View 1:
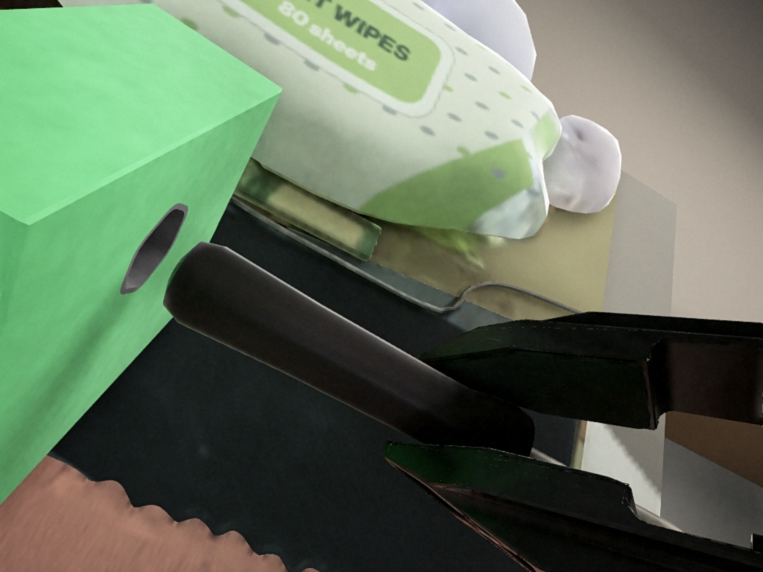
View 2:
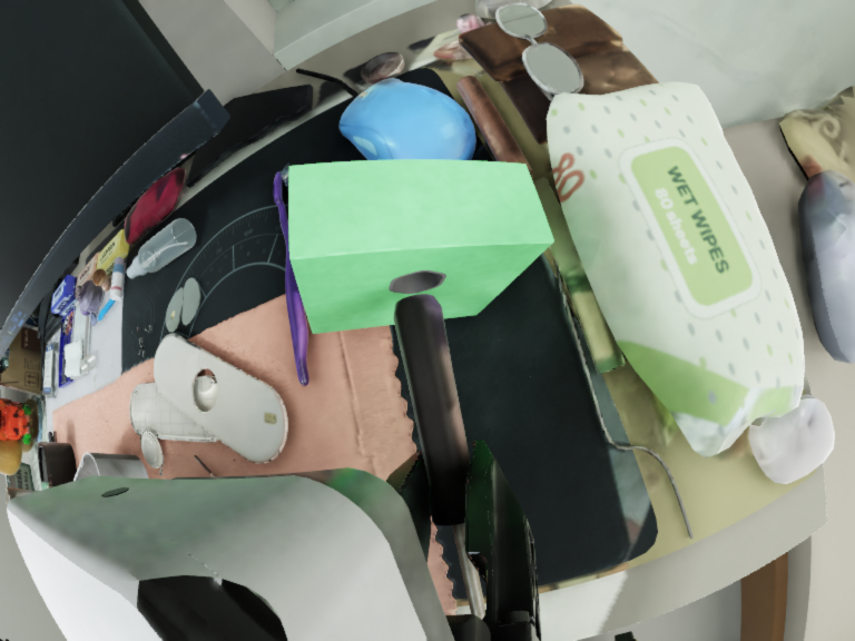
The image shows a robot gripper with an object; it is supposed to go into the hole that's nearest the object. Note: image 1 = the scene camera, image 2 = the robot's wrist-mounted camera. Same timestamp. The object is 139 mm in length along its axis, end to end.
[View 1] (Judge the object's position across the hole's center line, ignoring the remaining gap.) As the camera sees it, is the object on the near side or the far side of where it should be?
the near side
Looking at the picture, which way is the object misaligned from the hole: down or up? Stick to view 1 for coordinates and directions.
Down
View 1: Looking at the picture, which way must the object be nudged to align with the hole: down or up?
Up
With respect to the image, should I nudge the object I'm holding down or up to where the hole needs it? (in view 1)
up
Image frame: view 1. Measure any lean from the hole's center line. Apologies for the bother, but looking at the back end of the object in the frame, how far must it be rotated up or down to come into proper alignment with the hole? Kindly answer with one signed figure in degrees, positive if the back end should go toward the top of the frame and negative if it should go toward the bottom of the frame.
-2°
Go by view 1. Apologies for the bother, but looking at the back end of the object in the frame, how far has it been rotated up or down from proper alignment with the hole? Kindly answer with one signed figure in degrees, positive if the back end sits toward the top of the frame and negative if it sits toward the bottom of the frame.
+2°
